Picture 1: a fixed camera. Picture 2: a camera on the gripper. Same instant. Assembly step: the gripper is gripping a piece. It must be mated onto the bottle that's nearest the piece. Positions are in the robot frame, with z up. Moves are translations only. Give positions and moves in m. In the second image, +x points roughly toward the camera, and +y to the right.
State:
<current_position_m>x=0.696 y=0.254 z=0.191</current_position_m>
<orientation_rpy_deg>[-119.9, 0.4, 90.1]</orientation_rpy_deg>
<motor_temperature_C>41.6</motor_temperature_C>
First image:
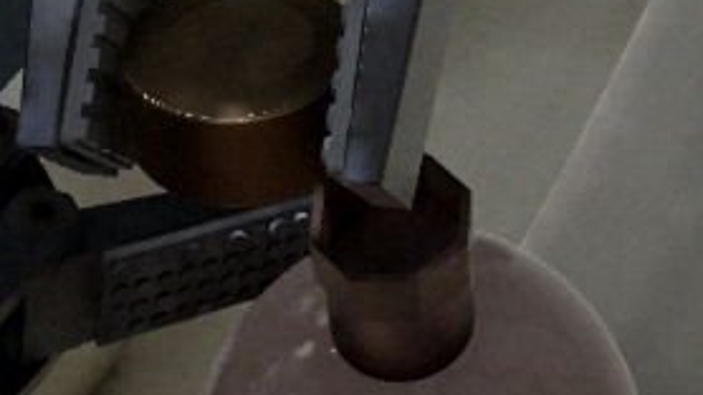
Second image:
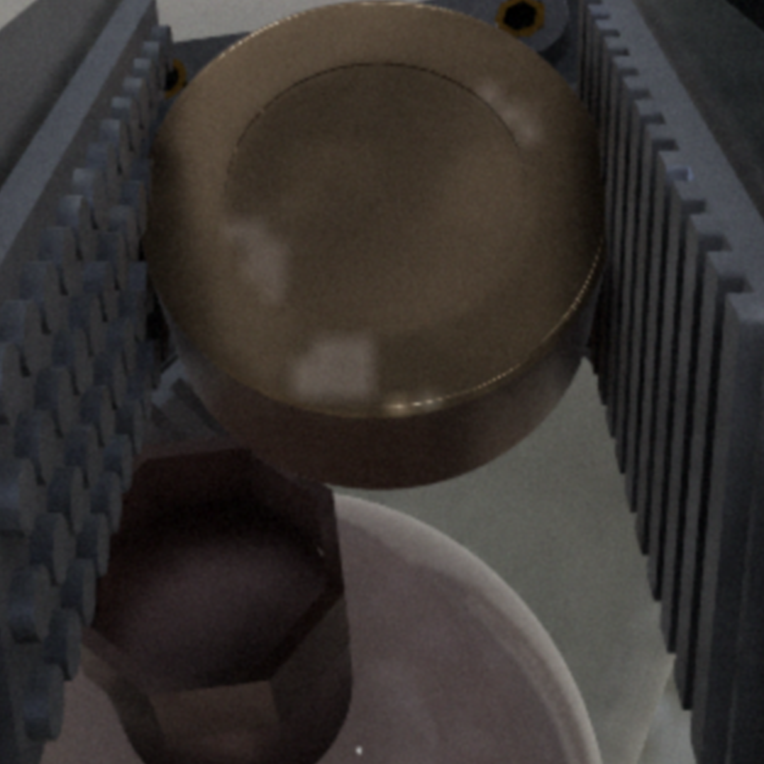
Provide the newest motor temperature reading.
41.6 C
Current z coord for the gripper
0.191
